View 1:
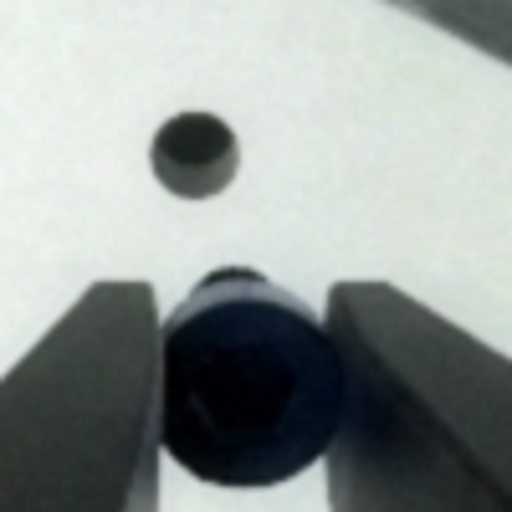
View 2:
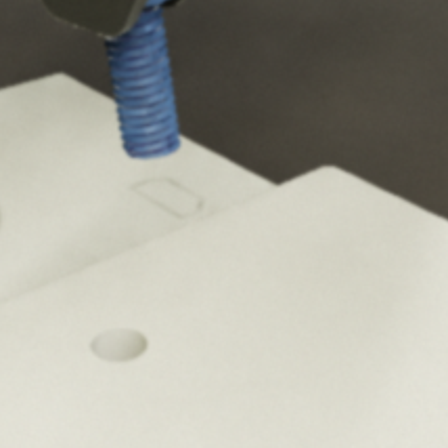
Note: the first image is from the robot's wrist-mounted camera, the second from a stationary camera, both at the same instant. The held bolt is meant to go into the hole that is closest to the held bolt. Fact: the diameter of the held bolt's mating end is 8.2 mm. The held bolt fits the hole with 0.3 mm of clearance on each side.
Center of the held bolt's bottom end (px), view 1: (233, 314)
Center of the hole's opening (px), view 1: (195, 155)
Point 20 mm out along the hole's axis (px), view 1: (197, 206)
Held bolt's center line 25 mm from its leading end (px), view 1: (245, 384)
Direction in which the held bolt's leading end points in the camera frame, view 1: [0.07, -0.13, 0.99]
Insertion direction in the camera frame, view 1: [0.07, -0.27, 0.96]
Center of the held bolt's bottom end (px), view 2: (152, 147)
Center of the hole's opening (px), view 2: (119, 343)
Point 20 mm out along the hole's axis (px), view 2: (113, 236)
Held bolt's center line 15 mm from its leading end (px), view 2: (135, 39)
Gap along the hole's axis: 34.2 mm
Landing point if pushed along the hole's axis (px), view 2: (156, 341)
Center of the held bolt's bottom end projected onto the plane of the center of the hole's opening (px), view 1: (223, 206)
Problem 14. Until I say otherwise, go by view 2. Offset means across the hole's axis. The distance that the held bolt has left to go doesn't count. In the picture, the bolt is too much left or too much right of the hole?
Too much right
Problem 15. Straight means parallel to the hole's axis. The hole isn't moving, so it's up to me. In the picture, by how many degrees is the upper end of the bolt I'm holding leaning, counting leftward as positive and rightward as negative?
7.1°
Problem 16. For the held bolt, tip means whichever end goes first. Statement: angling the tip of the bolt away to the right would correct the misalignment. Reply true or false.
false
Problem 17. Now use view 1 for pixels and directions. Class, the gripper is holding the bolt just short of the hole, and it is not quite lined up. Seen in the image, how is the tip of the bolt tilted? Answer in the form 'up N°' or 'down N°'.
down 8.0°
